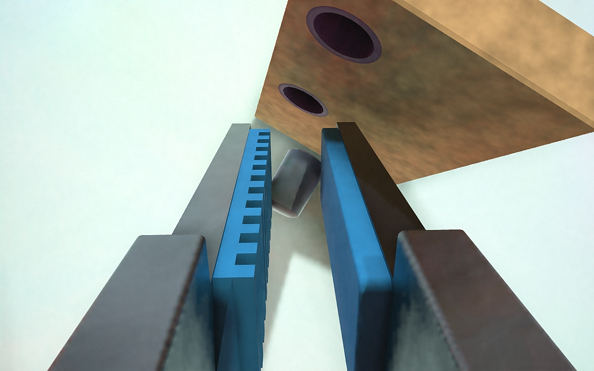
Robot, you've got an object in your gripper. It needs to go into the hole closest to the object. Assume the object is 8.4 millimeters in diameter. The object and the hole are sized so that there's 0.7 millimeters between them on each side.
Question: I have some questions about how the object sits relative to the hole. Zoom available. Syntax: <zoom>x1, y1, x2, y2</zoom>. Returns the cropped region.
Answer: <zoom>240, 50, 430, 240</zoom>
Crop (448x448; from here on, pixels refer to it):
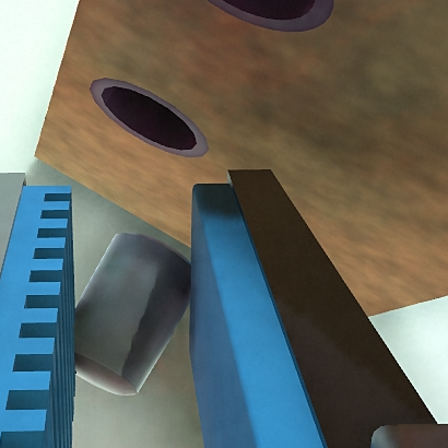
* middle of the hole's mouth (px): (148, 119)
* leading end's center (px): (159, 254)
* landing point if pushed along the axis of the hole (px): (218, 147)
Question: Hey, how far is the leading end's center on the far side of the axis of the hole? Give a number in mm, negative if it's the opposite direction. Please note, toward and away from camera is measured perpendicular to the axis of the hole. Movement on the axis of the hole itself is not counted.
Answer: -2.7
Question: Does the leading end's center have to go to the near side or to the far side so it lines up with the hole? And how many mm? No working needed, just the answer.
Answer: 2.7 mm to the far side
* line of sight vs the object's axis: 72°
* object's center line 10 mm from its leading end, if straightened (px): (104, 354)
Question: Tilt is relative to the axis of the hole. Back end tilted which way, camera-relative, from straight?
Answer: Toward the camera.
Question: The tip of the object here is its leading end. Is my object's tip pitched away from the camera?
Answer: Yes.
